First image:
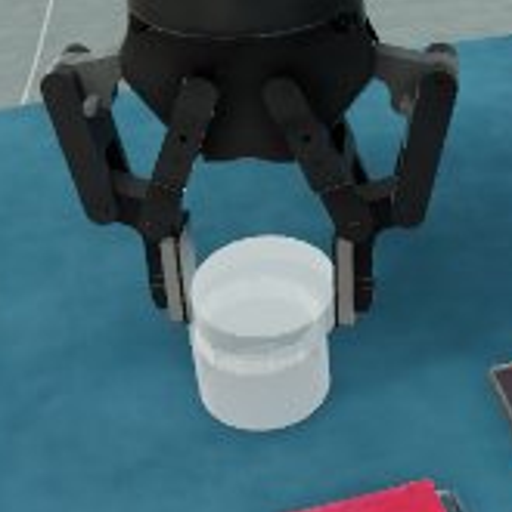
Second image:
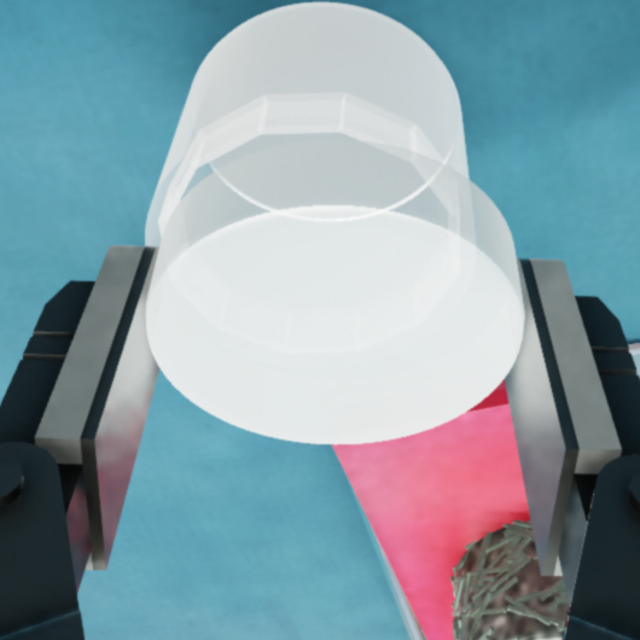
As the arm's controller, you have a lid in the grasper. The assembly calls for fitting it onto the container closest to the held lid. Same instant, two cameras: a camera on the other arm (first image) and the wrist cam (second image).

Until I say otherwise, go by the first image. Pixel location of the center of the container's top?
(256, 317)

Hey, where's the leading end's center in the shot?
(266, 307)

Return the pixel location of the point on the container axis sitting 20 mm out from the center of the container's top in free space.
(251, 275)

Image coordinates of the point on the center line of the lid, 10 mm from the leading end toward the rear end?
(264, 288)

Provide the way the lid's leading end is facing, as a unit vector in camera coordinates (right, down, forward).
[-0.03, 0.64, 0.77]

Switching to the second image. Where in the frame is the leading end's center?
(338, 272)

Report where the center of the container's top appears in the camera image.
(312, 248)

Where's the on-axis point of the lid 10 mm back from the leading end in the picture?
(336, 326)

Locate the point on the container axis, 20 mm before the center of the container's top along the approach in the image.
(302, 347)

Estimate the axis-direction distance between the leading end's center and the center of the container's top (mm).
5

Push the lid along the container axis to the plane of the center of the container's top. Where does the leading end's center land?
(340, 250)

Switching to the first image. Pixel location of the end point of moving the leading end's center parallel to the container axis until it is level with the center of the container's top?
(267, 317)

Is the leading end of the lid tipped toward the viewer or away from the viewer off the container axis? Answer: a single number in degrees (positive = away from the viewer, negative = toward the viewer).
6

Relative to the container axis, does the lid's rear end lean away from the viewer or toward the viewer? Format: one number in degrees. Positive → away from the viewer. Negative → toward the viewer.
-6

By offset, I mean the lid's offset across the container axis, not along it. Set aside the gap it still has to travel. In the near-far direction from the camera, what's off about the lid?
It's too near the camera.

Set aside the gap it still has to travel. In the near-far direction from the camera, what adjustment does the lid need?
Move it farther from the camera.

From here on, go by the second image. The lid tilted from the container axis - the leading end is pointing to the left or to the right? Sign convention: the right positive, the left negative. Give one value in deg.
-1

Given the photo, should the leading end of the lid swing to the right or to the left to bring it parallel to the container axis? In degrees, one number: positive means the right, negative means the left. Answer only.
1
